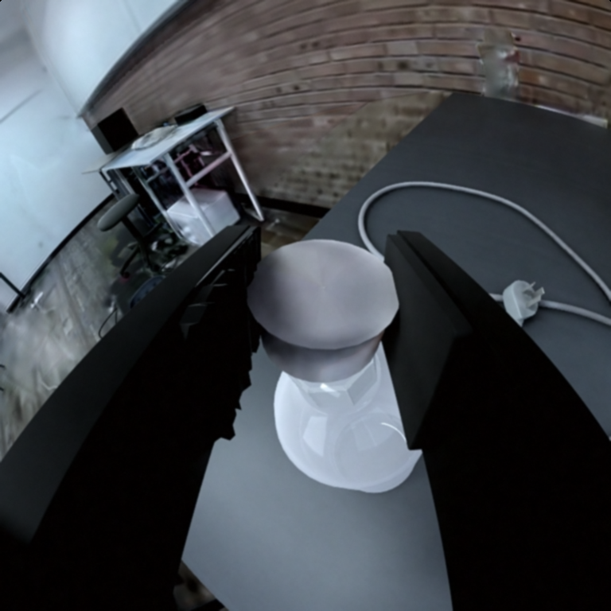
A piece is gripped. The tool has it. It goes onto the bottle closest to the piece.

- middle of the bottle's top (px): (327,349)

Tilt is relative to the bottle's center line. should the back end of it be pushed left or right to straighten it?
left
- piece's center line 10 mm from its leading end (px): (322,304)
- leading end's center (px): (320,329)
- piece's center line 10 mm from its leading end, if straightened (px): (310,307)

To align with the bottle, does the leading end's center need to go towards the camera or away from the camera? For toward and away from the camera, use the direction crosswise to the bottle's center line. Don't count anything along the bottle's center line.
towards
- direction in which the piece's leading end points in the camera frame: [0.00, 0.67, 0.74]
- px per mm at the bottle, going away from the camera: 3.1
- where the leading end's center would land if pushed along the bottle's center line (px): (325,340)
